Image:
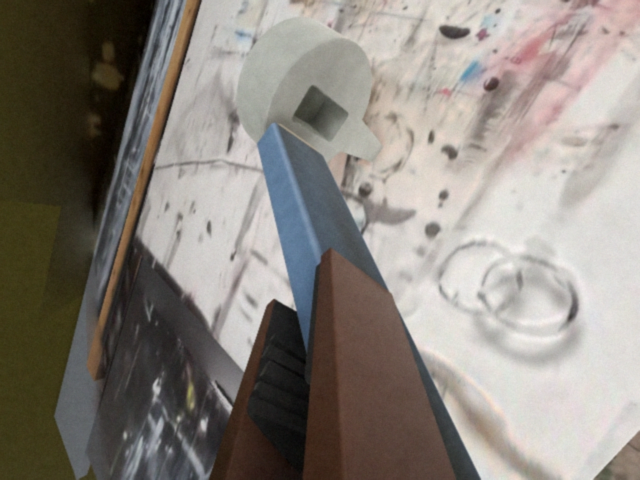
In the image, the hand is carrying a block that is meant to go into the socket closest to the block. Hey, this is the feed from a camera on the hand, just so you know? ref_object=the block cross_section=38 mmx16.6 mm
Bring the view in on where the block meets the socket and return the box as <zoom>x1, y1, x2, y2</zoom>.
<zoom>80, 0, 470, 390</zoom>
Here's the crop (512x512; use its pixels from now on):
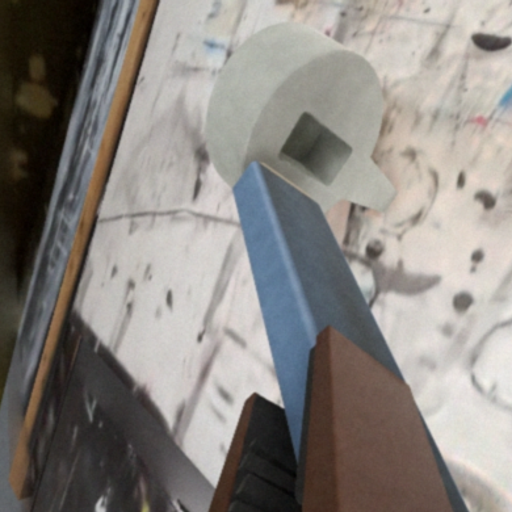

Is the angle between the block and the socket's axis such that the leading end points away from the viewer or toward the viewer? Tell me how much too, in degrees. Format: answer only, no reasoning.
Away, 20 degrees

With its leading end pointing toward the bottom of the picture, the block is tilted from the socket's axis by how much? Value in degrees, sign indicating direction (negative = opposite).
-12

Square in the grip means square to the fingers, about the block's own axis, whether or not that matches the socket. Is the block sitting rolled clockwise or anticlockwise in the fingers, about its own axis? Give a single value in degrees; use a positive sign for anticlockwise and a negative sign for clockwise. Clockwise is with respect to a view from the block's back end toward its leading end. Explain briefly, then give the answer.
Across its leading end, its midline runs from [265, 205] to [287, 179]
Square in the fingers, that would run from [265, 205] to [287, 179]
So it's rolled about 0°
=> 0

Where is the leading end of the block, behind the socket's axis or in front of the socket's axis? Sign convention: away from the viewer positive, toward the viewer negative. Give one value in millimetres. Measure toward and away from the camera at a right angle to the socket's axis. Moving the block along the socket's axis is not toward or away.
-16.3

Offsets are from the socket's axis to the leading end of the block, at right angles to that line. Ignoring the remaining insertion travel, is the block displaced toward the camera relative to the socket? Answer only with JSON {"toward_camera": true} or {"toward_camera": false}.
{"toward_camera": true}

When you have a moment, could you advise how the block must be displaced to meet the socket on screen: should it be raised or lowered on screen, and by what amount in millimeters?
Raised, 25.4 mm

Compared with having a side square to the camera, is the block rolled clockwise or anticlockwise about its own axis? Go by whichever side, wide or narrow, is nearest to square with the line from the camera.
Anticlockwise
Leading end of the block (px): [276, 192]
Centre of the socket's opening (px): [318, 153]
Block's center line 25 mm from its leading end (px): [288, 226]
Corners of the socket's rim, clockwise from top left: [304, 108], [354, 149], [328, 187], [276, 157]
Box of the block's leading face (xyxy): [235, 158, 313, 221]
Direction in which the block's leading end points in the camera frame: [-0.27, -0.75, 0.61]
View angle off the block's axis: 33 degrees
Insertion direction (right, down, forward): [-0.61, -0.68, 0.41]
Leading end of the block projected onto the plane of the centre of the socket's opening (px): [265, 182]
